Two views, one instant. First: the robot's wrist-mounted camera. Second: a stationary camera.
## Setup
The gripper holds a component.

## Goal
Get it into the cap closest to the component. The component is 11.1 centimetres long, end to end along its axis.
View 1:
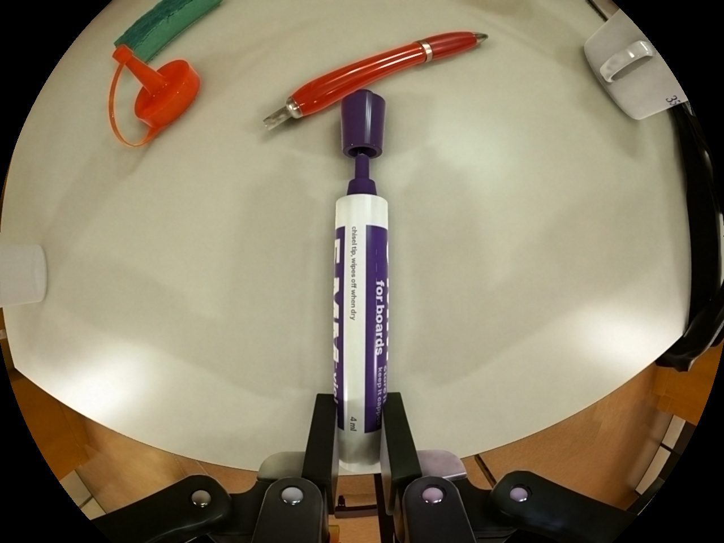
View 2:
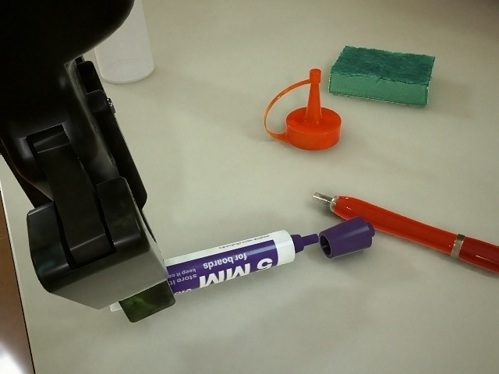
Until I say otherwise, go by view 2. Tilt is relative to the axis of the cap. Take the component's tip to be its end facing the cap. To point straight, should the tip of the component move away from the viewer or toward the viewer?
toward
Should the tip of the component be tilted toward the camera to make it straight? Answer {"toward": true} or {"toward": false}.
{"toward": true}
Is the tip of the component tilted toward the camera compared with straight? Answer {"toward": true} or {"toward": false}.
{"toward": false}
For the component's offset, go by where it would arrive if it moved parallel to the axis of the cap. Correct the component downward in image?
Yes
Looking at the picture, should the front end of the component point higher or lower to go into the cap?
higher
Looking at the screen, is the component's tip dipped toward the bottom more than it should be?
Yes
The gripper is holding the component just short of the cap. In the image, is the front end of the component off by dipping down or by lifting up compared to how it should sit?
down
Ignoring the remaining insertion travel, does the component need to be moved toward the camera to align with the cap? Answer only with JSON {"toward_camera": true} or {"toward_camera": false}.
{"toward_camera": false}
